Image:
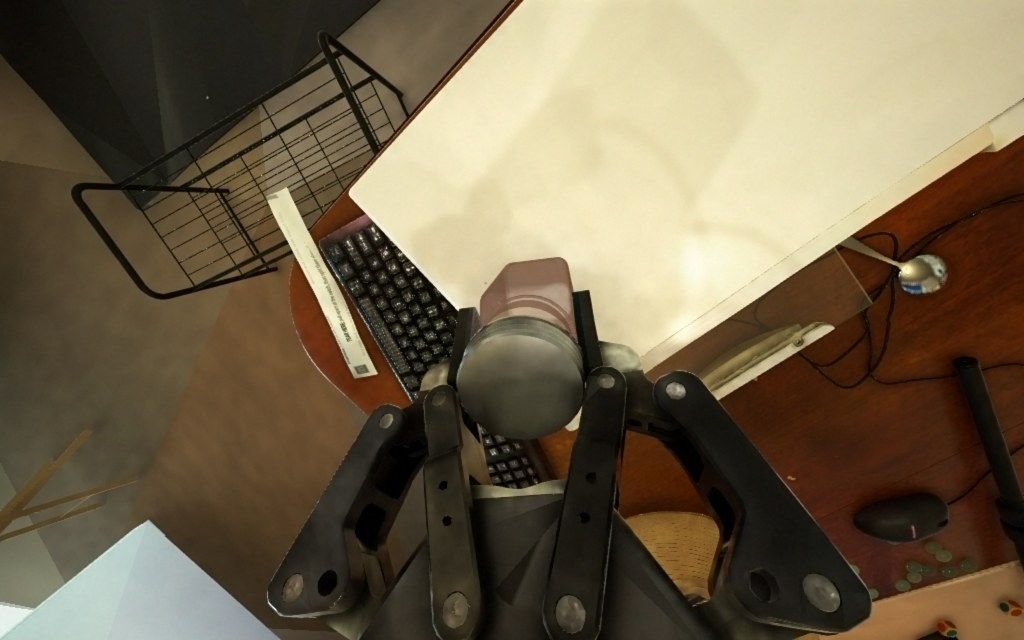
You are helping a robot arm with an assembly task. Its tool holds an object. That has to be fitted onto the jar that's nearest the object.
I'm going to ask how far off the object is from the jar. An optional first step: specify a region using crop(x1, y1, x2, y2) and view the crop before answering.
crop(380, 260, 610, 490)
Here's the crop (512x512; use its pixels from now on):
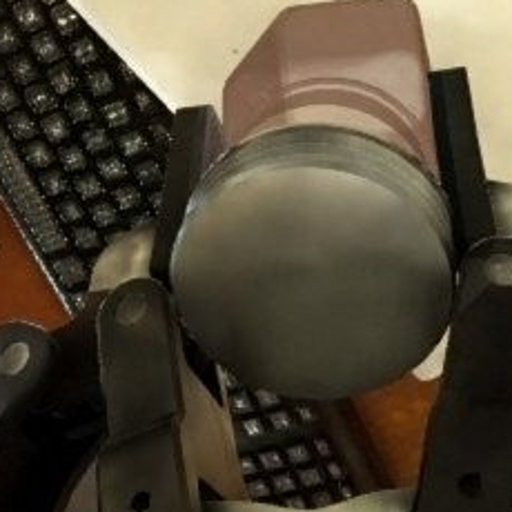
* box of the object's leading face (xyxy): [184, 121, 459, 356]
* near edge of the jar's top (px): (332, 105)

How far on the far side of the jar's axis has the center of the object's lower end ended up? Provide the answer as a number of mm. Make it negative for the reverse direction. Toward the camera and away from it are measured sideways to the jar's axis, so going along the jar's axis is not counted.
1.7

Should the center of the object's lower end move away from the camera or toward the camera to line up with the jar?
toward
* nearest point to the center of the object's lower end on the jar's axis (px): (320, 237)
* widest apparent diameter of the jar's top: 216 px
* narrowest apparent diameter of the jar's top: 199 px
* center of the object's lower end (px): (319, 247)
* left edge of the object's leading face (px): (182, 232)

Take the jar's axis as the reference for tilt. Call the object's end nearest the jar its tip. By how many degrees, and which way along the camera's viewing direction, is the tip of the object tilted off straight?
7° toward the camera

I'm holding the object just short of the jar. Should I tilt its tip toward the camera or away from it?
Away from the camera.
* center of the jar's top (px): (322, 210)
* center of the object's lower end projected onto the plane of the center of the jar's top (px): (322, 219)
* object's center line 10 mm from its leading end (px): (314, 285)

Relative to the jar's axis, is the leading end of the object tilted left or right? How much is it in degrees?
right, 1 degree
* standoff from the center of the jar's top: 10.6 mm
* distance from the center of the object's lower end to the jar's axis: 1.7 mm
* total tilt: 7 degrees
